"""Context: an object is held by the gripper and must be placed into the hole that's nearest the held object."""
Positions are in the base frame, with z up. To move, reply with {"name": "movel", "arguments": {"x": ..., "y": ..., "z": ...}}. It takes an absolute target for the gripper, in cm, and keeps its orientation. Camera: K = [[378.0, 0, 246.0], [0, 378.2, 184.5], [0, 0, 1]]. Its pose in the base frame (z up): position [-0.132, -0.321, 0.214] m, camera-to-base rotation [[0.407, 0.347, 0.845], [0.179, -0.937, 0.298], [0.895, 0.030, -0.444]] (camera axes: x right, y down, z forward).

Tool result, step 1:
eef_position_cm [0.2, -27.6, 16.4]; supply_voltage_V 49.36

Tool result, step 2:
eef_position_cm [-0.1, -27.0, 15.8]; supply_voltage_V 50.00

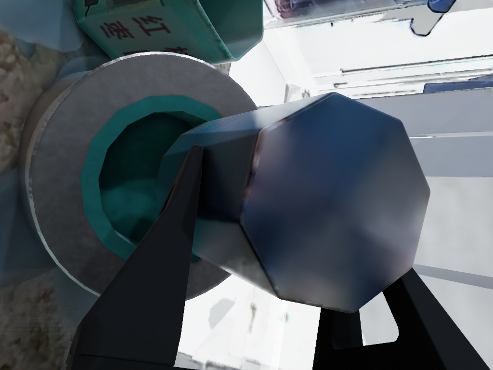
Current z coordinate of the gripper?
15.8
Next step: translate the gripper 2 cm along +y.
{"name": "movel", "arguments": {"x": -0.1, "y": -25.0, "z": 15.8}}
